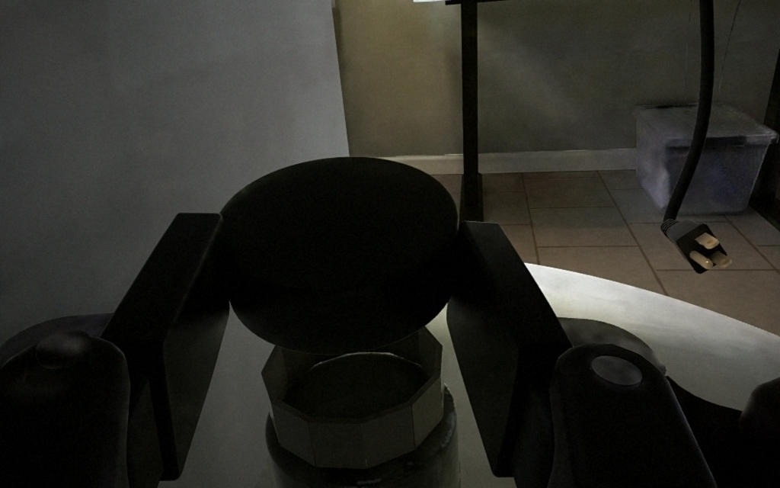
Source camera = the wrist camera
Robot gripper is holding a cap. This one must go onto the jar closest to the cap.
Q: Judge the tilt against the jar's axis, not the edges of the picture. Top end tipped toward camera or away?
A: toward
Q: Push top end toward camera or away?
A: away
